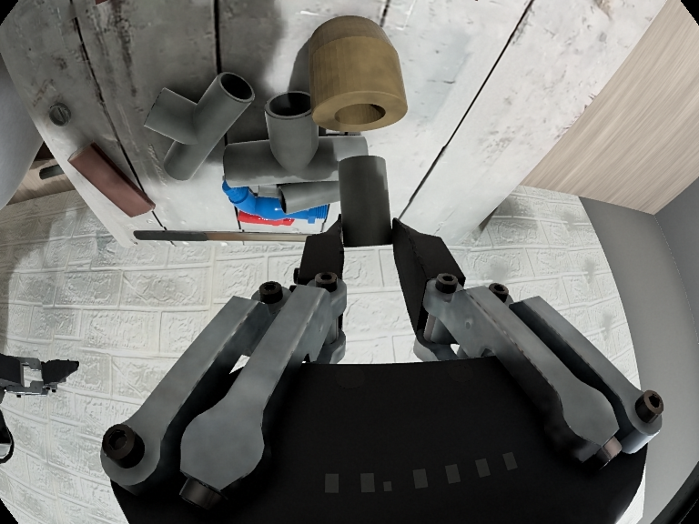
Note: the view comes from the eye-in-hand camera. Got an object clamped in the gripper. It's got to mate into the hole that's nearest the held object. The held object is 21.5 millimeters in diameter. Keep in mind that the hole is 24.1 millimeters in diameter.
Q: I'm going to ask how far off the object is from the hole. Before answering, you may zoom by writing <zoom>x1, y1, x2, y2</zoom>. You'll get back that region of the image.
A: <zoom>240, 70, 460, 290</zoom>
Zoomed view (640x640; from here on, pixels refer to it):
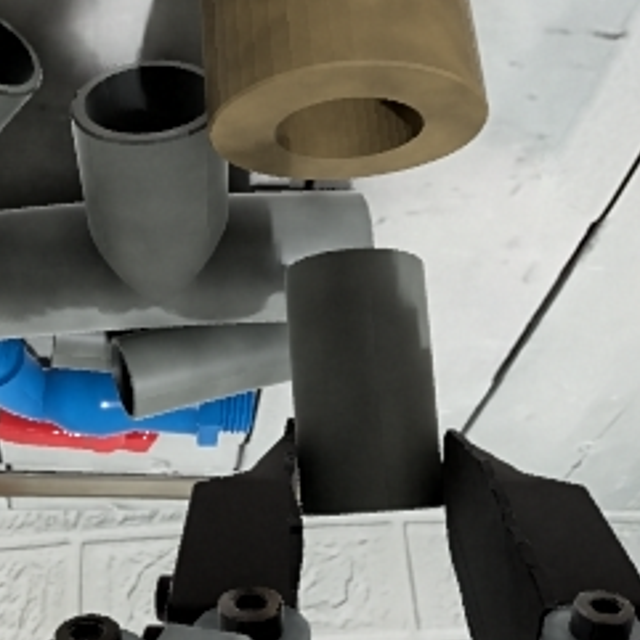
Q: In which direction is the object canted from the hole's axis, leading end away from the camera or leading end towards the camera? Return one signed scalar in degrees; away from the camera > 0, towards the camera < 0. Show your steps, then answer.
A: If it were straight, the object would be seen about 75° from end-on
It's seen about 74° from end-on
Its back end leans 75 - 74 = 1° towards the camera, so its leading end points away from the camera
Final answer: 1
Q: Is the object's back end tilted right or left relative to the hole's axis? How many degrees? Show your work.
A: Leading end at (353, 267)
30 mm back along its center line: (369, 459)
If it were straight, that would be at (371, 459)
The difference has a component of 2.5 px left
At about 6.64 px/mm, that's 2.5 / 6.64 = 0.4 mm
Its back end leans asin(0.4 / 30) = 1° that way, so its leading end points right
Final answer: left, 1°
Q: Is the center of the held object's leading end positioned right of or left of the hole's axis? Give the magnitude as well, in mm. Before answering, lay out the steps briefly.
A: Leading end at (353, 267), hole at (349, 130)
Gap along the axis ≈ 24.0 mm
Pushed straight in, it lands at (339, 129)
Its miss has a component of 9.8 px left
Scale that way ≈ 6.25 px/mm
Offset = 9.8 / 6.25 = 1.6 mm
Final answer: left, 1.6 mm
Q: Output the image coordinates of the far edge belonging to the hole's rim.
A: (351, 158)
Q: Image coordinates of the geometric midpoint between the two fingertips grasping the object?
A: (365, 440)
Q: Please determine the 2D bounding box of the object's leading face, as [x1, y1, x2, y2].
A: [283, 246, 423, 286]
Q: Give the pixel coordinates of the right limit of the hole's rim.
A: (424, 124)
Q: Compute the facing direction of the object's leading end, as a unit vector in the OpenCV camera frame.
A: [-0.07, -1.00, -0.06]
